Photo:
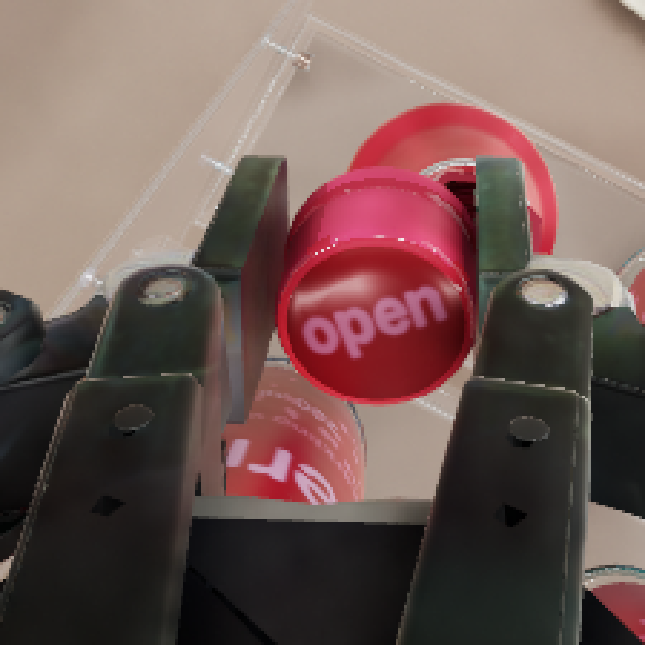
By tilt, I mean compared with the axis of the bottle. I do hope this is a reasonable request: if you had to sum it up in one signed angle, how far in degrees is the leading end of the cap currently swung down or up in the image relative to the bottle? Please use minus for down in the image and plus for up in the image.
+26°

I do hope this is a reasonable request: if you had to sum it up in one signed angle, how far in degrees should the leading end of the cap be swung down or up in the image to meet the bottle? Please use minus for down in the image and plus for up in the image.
-26°

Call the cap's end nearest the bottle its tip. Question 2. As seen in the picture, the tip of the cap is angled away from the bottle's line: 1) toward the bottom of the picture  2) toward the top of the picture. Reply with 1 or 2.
2

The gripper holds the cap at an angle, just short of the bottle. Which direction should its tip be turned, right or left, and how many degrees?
Left, 3 degrees

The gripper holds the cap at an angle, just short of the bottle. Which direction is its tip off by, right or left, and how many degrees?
Right, 3 degrees

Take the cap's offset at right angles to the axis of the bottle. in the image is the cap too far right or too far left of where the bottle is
too far left

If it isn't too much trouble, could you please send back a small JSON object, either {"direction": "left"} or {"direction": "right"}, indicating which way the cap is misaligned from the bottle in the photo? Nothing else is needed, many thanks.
{"direction": "left"}

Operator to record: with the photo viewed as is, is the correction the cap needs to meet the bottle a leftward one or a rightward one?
Rightward
